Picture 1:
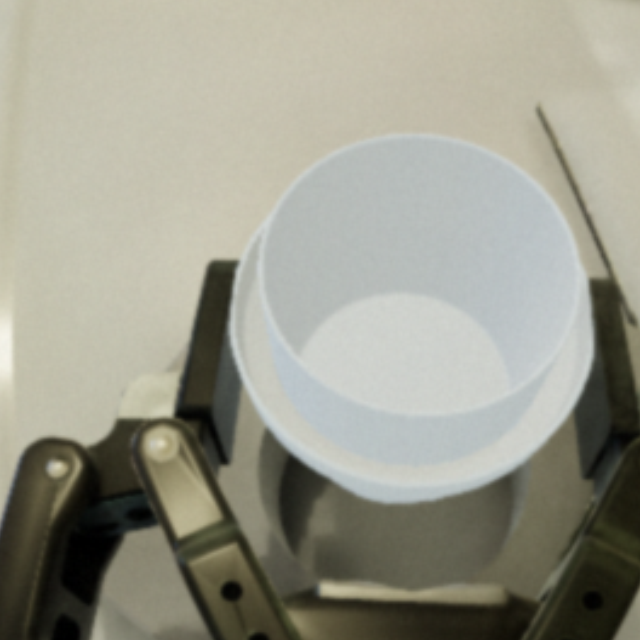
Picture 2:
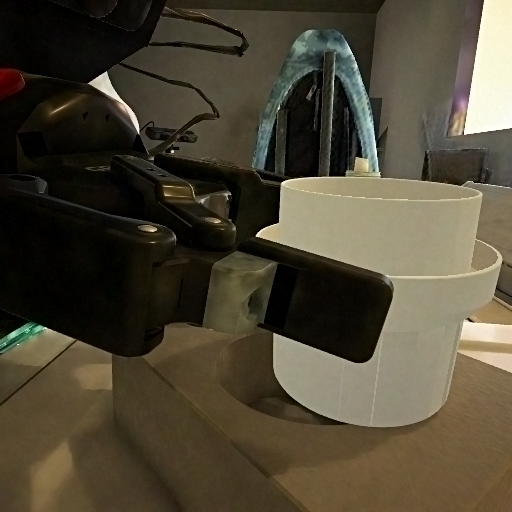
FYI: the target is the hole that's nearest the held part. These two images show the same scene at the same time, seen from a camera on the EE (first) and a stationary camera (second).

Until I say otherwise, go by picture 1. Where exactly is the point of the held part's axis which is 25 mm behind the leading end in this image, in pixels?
[407, 351]
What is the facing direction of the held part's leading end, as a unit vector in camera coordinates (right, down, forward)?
[-0.06, 0.50, 0.87]
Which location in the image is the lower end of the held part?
[401, 392]
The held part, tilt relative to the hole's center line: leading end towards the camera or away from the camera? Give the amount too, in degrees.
1° away
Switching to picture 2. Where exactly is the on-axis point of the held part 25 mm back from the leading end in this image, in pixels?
[363, 306]
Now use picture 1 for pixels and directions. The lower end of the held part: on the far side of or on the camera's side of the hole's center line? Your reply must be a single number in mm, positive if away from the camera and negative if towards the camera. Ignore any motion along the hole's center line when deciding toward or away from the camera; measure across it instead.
17.9
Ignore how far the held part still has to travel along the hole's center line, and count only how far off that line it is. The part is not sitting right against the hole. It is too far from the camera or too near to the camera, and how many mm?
Too far from the camera, by 17.9 mm.
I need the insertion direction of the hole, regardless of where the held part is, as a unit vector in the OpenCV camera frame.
[0.01, 0.51, 0.86]
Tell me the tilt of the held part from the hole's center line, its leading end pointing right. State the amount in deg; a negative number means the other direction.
-4
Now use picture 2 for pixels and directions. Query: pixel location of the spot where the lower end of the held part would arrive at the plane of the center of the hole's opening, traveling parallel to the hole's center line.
[355, 381]
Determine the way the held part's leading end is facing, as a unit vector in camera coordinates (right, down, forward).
[-0.02, 0.96, 0.28]
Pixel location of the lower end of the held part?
[356, 372]
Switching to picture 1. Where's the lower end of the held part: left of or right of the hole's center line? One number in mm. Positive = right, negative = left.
2.7
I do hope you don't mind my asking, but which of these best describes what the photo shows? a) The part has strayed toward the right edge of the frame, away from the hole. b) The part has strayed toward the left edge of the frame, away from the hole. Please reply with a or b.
a
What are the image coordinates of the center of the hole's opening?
[393, 464]
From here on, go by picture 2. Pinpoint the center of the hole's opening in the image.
[306, 367]
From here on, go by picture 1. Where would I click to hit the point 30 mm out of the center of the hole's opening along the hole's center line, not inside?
[390, 424]
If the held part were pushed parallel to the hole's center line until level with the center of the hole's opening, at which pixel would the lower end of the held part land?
[401, 396]
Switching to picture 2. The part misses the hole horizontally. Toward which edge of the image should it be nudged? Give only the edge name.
left
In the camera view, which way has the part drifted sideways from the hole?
To the right
